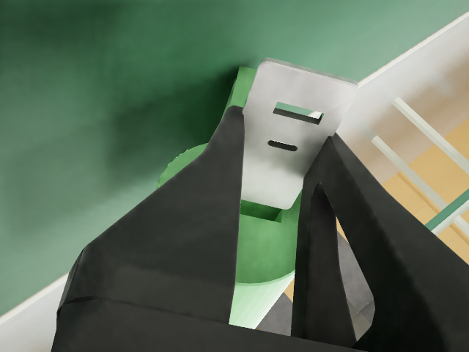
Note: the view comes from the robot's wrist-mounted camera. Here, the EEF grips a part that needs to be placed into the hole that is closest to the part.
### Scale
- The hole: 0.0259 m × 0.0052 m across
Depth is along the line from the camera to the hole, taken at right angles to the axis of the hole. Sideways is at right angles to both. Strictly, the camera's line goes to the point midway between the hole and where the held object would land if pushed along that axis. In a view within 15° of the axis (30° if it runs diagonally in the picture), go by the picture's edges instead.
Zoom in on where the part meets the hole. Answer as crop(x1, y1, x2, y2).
crop(90, 0, 370, 280)
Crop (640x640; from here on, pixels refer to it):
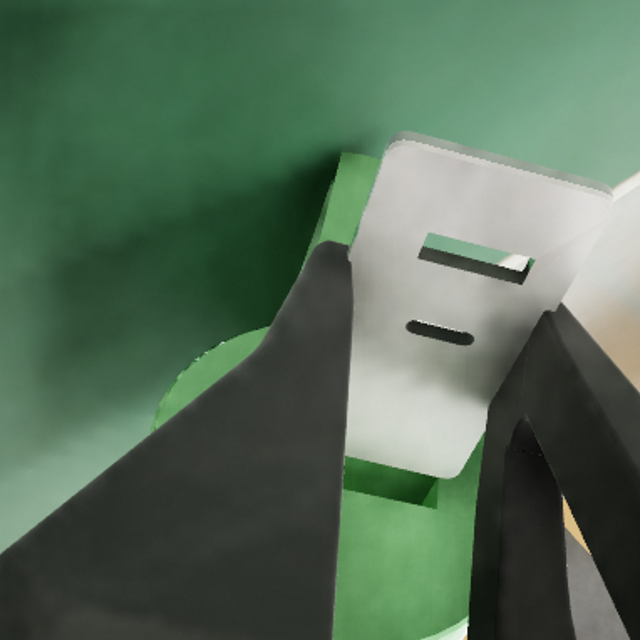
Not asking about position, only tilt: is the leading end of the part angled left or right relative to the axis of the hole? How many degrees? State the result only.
1° right
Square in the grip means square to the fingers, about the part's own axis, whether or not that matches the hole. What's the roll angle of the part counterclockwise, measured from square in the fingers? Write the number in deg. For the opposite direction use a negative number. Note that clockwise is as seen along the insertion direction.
0
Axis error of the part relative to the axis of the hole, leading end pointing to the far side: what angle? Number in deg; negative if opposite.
1
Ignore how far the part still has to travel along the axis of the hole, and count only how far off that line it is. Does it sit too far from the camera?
Yes.
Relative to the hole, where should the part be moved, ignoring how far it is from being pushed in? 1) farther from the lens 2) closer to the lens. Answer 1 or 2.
2
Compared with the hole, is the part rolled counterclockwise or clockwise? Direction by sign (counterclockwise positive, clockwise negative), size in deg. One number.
-1
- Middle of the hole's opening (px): (341, 471)
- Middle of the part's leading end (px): (370, 454)
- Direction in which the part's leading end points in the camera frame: [-0.23, 0.58, 0.78]
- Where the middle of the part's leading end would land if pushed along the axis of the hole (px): (364, 466)
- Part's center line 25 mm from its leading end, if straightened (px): (431, 331)
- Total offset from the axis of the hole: 3 mm
